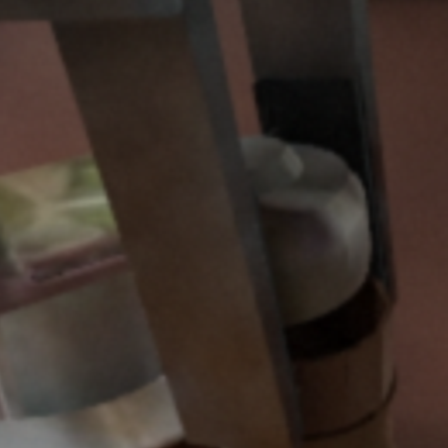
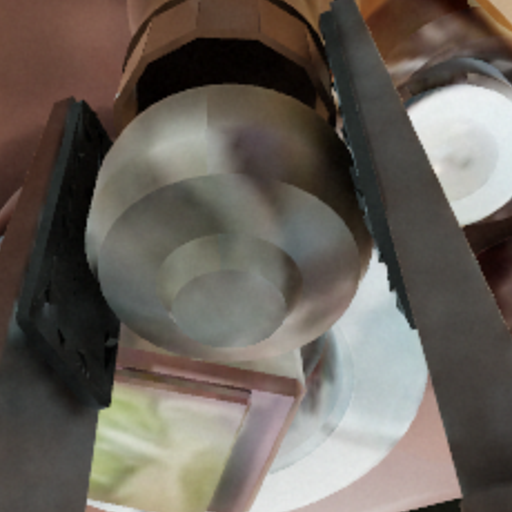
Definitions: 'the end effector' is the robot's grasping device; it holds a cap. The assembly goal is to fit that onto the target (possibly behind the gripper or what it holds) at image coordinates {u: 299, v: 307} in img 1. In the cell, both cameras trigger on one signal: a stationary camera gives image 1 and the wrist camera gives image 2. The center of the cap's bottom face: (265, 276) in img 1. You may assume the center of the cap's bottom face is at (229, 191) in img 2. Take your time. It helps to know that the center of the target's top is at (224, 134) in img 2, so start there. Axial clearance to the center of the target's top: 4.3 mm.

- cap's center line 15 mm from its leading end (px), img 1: (253, 207)
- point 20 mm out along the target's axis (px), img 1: (293, 218)
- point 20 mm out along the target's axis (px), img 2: (221, 202)
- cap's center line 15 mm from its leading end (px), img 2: (229, 254)
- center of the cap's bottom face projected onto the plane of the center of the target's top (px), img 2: (229, 177)
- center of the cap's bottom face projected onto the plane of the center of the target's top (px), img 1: (267, 294)
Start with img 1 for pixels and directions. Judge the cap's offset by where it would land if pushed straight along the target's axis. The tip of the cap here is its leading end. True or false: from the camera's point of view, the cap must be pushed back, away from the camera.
False
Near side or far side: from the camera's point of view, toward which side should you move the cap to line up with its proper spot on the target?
Near side
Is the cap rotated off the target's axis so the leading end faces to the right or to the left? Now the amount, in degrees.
4 deg right
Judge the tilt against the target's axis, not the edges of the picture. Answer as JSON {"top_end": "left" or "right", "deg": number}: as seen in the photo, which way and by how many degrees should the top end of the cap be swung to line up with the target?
{"top_end": "right", "deg": 4}
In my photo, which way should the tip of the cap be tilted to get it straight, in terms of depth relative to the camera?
Away from the camera
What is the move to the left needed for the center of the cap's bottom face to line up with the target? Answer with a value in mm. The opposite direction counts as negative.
-6.1
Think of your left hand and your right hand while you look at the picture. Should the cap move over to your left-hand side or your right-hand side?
It should move over to the right-hand side.
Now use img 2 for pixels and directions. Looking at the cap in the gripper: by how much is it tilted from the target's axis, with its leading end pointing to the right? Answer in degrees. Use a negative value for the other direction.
-1
